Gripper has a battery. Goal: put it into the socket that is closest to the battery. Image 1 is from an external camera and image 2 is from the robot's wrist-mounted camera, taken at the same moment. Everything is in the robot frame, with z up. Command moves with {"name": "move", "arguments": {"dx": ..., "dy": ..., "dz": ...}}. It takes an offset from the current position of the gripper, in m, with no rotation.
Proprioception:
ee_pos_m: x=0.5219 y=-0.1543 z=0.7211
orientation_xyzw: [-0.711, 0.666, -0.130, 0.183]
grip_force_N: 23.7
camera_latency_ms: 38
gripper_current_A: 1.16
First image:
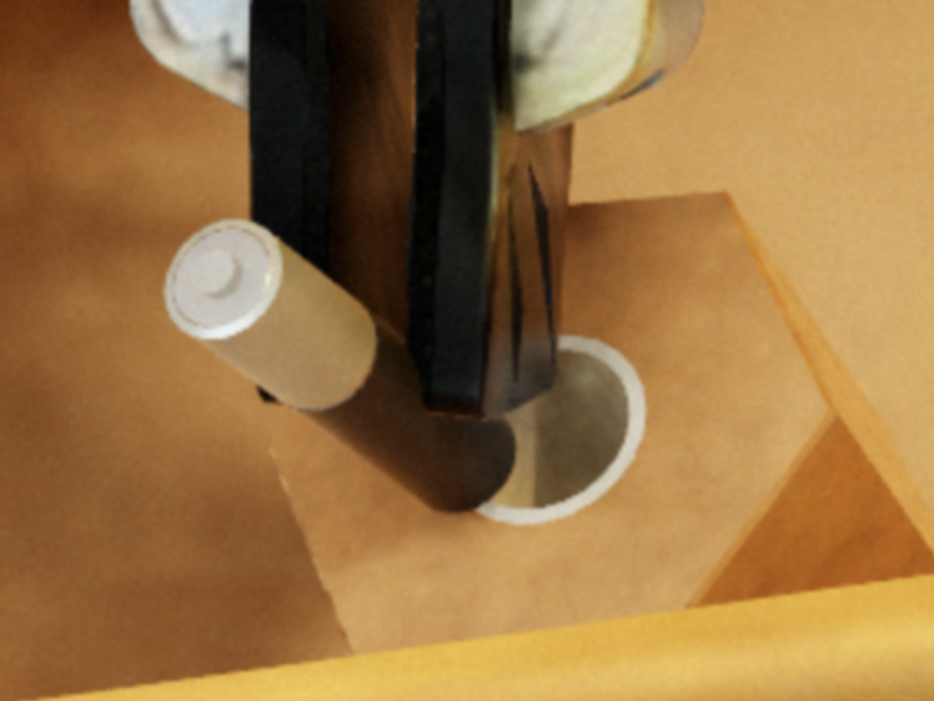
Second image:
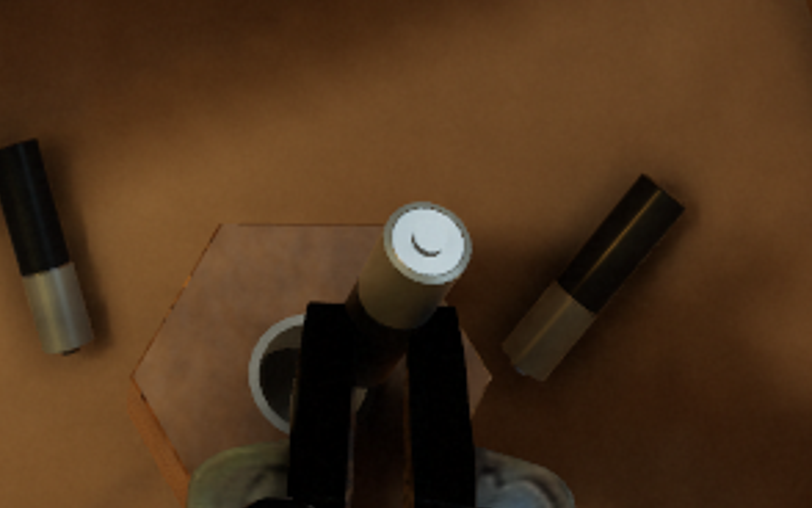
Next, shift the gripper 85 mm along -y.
{"name": "move", "arguments": {"dx": 0.0000, "dy": -0.0850, "dz": 0.0000}}
